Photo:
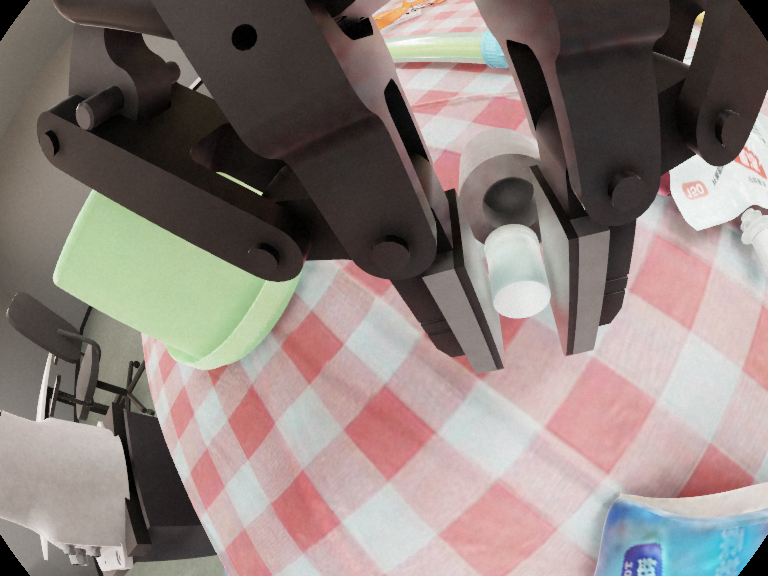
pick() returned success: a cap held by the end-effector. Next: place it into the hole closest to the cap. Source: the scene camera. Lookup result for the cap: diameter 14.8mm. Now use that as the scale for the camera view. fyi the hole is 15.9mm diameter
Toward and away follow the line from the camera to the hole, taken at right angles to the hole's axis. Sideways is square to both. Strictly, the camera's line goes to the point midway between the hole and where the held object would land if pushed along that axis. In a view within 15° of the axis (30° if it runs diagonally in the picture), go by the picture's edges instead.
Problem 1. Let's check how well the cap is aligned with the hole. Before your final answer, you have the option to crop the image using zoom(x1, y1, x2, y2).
zoom(420, 120, 650, 350)
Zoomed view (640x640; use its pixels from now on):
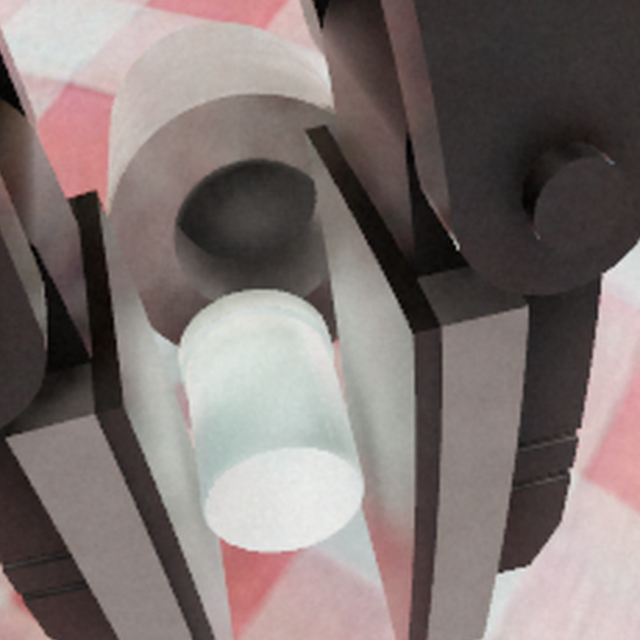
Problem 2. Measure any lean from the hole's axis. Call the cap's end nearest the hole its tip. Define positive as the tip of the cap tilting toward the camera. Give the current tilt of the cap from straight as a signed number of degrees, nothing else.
9
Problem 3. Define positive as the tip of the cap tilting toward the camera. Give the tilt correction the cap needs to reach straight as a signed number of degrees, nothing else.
-9
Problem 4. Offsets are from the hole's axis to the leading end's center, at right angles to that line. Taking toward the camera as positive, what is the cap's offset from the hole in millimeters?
-9.4 mm
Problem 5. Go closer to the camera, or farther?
Closer.
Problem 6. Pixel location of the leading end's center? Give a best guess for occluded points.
[254, 350]
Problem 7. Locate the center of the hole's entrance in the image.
[257, 238]
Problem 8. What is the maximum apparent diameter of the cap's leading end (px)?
151 px
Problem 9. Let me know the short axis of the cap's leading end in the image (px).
116 px
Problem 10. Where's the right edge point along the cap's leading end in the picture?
[328, 334]
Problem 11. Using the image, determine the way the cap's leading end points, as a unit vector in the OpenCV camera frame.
[0.14, -0.75, 0.65]
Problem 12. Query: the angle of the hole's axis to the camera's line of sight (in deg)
26°
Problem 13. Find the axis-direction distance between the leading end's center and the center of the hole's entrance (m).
0.0040 m
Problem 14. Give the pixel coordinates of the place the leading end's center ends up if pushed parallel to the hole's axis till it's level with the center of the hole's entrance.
[250, 328]
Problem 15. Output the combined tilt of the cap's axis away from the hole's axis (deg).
9°
